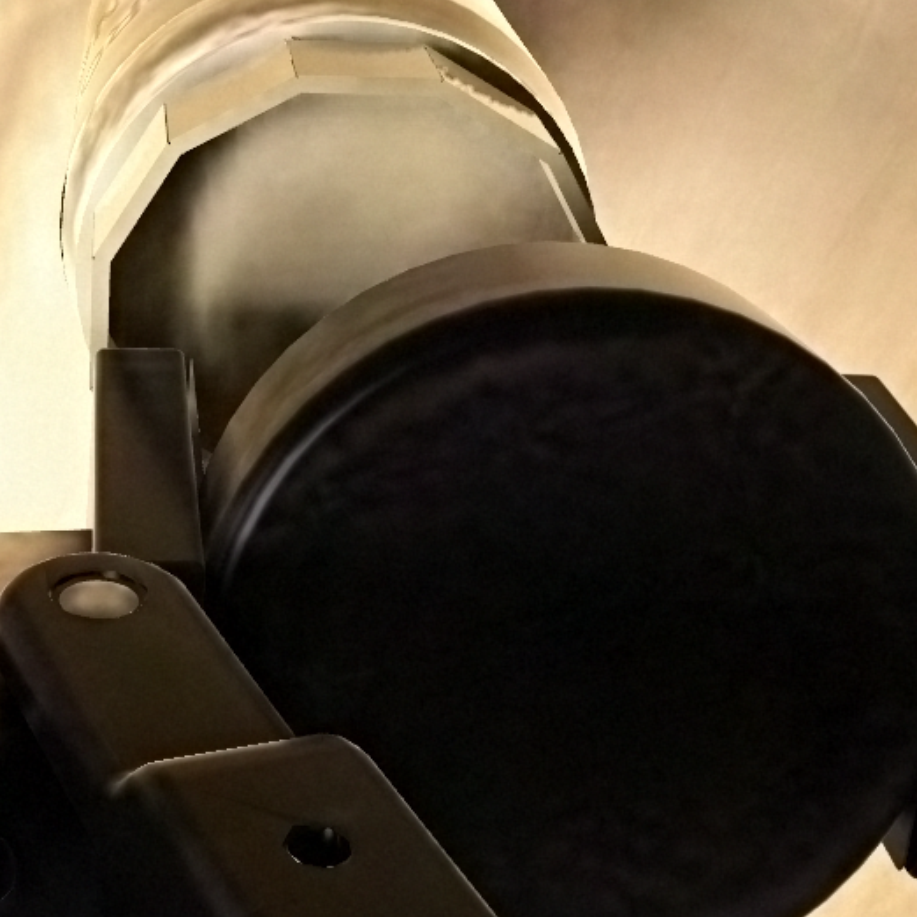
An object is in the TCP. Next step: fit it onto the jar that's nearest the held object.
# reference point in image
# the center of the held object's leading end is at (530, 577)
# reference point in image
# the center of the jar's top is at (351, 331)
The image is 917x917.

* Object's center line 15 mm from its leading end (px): (579, 666)
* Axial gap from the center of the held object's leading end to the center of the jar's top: 25.4 mm
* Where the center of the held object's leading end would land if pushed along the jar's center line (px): (471, 424)
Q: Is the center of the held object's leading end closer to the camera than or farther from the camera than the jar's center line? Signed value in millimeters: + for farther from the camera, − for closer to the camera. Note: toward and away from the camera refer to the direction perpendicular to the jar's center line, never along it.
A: 11.2
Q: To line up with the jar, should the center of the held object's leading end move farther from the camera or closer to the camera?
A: Closer
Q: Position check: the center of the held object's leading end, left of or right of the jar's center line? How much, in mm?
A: Right, 6.7 mm
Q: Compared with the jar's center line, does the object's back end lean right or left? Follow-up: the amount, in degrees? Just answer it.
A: Right, 3 deg
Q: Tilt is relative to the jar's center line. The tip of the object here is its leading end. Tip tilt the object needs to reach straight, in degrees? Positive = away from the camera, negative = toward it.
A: -7°
